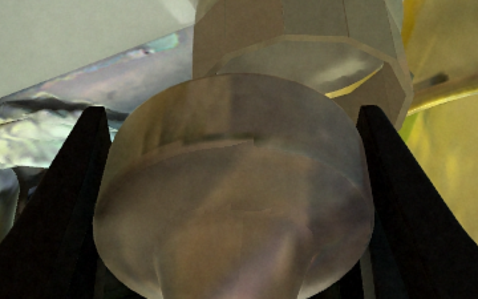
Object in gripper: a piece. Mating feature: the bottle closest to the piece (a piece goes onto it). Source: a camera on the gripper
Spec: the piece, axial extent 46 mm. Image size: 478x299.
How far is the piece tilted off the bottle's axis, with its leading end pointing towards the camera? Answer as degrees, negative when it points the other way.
-13
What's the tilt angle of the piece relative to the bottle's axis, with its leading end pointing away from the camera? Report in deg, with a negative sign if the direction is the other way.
13
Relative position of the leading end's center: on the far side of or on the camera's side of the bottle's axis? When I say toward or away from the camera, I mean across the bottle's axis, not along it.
Far side
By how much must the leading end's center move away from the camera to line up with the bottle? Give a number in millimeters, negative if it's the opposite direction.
-5.4
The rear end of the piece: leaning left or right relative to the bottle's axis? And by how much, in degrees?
Right, 1 deg
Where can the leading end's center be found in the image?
(235, 163)
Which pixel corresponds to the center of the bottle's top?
(300, 108)
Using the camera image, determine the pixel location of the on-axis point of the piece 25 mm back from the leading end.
(240, 284)
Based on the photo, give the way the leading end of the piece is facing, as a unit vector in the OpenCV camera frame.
[-0.02, -0.57, 0.82]
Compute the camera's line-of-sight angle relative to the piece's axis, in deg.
44 deg
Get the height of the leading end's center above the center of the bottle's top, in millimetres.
7.0 mm
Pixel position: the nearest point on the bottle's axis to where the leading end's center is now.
(303, 142)
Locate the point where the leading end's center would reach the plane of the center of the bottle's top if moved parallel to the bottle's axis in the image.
(234, 130)
